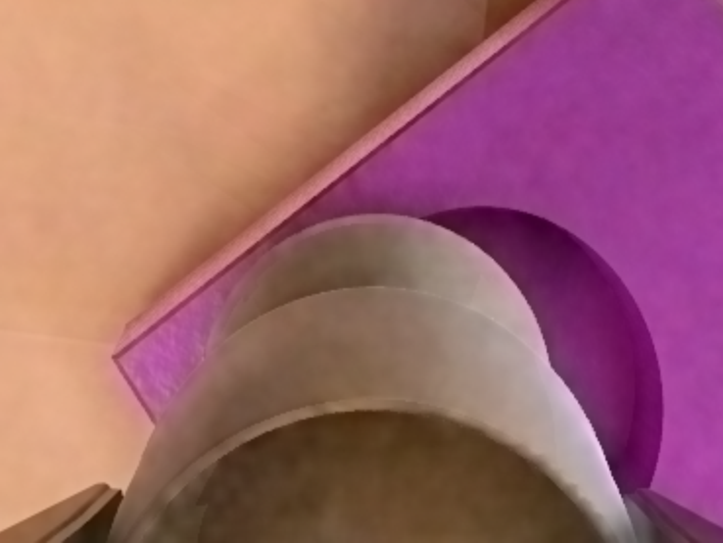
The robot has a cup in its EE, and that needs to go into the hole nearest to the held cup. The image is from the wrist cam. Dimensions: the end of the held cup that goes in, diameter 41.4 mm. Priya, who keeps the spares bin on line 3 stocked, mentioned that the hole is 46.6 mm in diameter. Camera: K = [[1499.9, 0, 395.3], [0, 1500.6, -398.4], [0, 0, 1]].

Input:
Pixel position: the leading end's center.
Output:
[375, 388]

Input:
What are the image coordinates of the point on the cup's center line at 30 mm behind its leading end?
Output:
[373, 522]

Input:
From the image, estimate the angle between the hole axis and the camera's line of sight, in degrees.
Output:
14°

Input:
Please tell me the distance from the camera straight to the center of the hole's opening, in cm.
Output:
21.6 cm

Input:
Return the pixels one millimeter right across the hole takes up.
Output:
7.8

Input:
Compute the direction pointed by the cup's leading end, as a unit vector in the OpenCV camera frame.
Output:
[-0.01, 0.08, 1.00]

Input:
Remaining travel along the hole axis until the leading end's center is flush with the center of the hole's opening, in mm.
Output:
Can't tell exactly when looking along the axis: probably 2 to 24 mm. A look from the side would settle it.

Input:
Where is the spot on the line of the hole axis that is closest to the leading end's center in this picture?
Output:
[501, 428]

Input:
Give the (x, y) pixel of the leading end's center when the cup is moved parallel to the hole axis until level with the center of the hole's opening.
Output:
[366, 365]

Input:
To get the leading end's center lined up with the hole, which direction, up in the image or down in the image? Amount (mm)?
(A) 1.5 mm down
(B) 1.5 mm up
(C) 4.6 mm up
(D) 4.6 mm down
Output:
D

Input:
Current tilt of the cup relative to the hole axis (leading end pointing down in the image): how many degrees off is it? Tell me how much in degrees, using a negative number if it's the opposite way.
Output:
-12

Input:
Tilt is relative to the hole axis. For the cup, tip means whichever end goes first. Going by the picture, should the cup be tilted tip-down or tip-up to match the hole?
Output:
tip-down

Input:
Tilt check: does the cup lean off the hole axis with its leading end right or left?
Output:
Right

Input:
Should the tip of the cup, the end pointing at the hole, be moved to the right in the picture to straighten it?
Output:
No

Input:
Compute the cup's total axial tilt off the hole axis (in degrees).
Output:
13°
